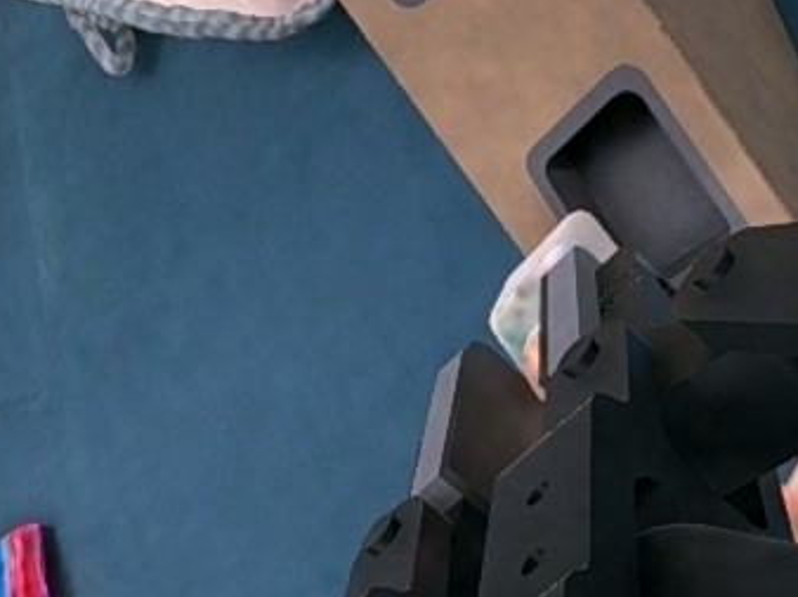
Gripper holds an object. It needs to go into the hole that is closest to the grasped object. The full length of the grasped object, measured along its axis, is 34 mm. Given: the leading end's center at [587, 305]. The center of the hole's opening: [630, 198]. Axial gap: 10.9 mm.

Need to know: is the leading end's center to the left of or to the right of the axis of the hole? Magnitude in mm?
left, 4.1 mm
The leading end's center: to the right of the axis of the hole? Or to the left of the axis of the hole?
left
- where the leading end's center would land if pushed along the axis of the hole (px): [606, 279]
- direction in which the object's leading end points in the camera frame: [0.09, -0.28, 0.95]
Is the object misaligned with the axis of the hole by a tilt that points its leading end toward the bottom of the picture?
yes
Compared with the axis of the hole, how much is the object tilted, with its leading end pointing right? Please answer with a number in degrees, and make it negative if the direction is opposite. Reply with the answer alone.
-13
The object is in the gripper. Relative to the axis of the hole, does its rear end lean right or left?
right
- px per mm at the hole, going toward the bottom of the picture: 5.5
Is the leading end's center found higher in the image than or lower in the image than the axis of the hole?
lower
